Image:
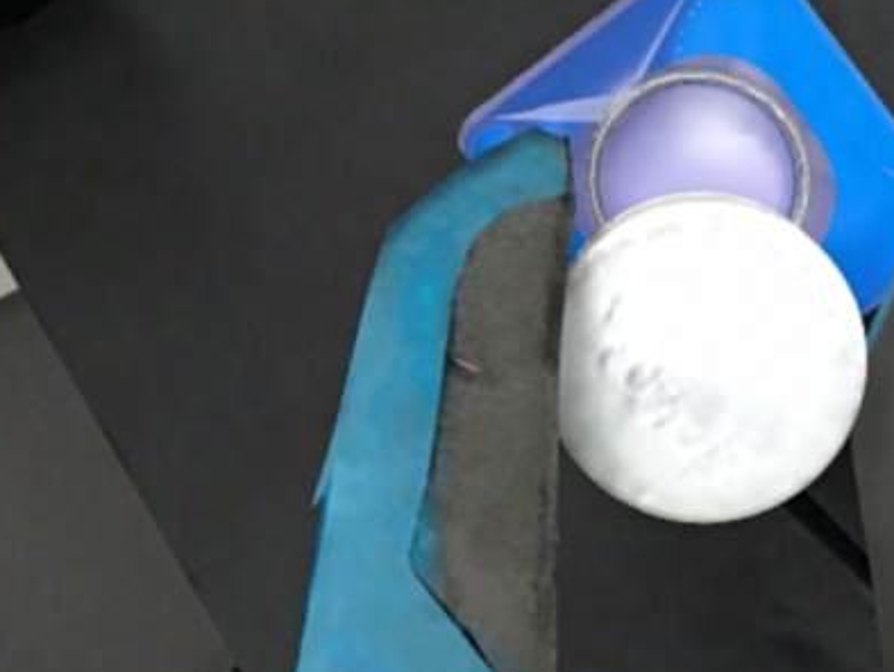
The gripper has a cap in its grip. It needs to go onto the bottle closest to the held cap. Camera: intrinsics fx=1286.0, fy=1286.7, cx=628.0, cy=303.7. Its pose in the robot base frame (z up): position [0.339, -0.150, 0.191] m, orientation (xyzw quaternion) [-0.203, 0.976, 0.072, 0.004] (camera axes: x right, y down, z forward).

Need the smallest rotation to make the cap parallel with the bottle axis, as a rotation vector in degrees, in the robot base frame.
[-2, -1, 0]
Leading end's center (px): (698, 341)

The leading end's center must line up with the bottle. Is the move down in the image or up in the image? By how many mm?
20.8 mm up

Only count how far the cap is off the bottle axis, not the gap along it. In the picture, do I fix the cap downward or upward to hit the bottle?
Fix it upward in the picture.
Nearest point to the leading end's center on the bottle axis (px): (701, 188)

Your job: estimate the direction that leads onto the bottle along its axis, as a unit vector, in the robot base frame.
[0.00, 0.00, -1.00]

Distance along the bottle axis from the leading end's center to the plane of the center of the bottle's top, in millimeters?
Unclear when looking along the axis: about 4 to 24 mm. A look from the side would help.
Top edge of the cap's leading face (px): (699, 191)
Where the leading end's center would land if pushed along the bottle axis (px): (696, 318)

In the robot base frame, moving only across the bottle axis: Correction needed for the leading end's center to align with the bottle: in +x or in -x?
+x

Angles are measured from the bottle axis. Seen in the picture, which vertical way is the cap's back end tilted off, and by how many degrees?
Up, 2°
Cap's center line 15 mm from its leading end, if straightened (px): (700, 361)

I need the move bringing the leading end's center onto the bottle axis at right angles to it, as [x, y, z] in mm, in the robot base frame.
[8.0, -19.3, 0.0]

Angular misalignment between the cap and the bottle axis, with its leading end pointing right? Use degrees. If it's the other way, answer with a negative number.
0
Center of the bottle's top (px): (699, 181)
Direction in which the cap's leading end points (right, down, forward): [0.03, -0.10, 0.99]
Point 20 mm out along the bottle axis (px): (701, 187)
